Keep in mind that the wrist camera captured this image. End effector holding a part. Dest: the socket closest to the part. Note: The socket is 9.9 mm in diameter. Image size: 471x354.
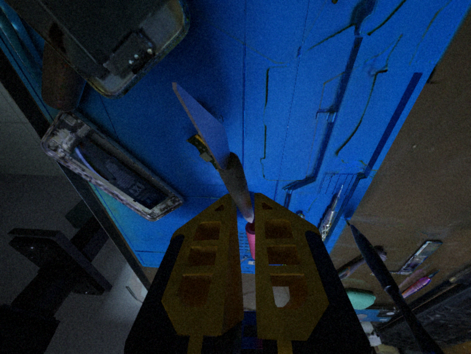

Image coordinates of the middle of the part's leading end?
[251, 221]
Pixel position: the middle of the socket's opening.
[254, 226]
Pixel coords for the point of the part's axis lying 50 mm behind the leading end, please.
[247, 212]
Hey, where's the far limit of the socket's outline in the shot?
[253, 222]
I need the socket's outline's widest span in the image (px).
11 px
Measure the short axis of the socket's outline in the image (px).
9 px
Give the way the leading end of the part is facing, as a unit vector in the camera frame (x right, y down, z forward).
[0.13, 0.36, 0.92]
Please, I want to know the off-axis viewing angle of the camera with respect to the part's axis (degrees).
7°
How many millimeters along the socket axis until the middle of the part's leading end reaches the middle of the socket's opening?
1.9 mm
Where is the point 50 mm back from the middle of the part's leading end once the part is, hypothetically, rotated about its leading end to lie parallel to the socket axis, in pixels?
[243, 180]
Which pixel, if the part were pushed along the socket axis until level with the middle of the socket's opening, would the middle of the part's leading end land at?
[251, 223]
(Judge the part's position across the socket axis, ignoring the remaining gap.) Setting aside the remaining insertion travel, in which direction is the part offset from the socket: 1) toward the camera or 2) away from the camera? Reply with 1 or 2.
2
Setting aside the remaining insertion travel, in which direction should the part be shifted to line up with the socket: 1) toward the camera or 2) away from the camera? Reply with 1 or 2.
1
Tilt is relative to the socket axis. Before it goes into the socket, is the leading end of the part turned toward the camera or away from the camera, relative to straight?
away
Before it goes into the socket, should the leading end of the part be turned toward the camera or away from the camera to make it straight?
toward
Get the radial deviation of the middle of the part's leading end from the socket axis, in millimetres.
5.1 mm
